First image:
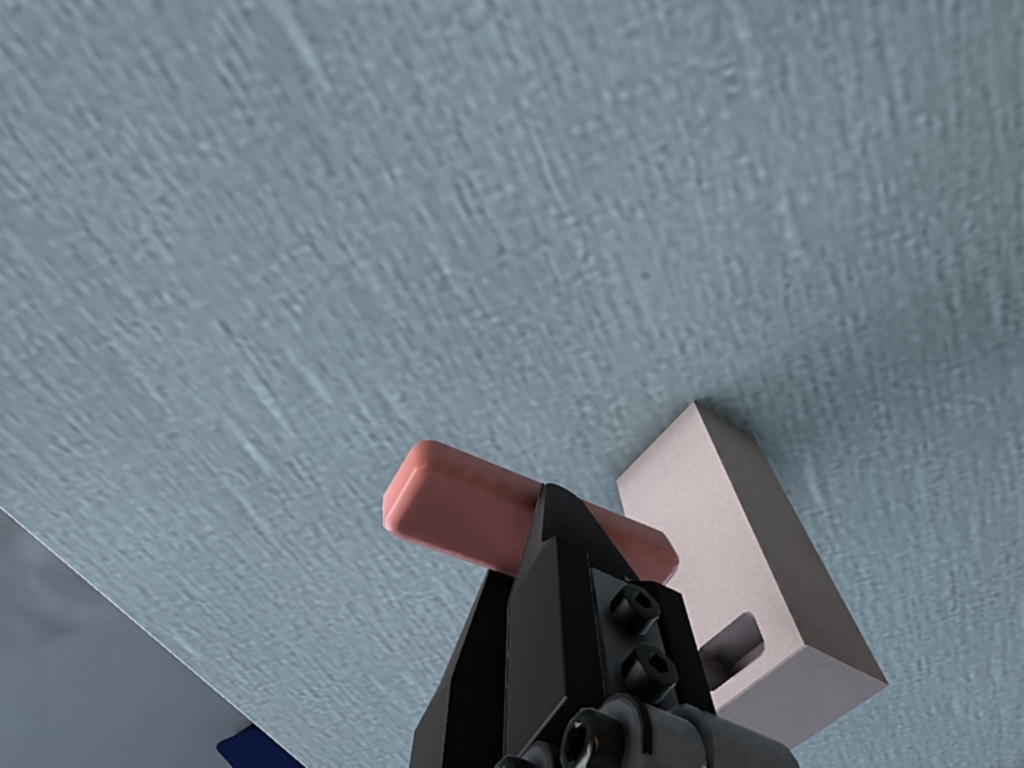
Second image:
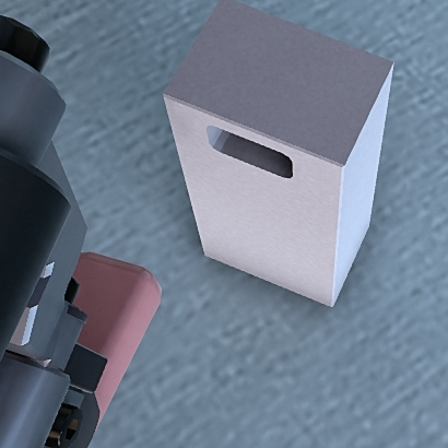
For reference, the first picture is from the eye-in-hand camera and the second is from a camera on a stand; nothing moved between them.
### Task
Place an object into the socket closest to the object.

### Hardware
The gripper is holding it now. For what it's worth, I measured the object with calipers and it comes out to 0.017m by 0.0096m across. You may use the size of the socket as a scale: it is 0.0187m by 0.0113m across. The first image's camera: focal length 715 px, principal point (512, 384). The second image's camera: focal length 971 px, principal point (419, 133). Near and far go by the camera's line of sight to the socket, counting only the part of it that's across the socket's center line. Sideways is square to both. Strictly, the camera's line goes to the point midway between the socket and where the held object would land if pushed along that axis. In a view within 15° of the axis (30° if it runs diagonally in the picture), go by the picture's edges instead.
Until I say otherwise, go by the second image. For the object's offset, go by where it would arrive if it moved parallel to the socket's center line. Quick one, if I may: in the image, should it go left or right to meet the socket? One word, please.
right
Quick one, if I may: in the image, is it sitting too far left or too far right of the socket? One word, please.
left
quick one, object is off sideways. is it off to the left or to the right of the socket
to the left
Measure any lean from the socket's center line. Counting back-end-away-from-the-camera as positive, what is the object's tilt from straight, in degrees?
-5 degrees
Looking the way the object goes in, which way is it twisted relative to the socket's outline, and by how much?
Counterclockwise, 9°
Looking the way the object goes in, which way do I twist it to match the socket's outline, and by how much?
Clockwise, 9°
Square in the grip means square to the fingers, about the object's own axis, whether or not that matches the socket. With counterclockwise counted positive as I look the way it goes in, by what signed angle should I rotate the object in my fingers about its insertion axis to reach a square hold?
-2°
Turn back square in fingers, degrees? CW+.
+2°
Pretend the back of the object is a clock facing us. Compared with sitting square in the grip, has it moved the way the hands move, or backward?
It has moved backward, 2°.
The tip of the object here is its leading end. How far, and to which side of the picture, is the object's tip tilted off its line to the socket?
2° to the left
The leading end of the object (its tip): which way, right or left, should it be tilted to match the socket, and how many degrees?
Right, 2°
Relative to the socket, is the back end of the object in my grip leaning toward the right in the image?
Yes
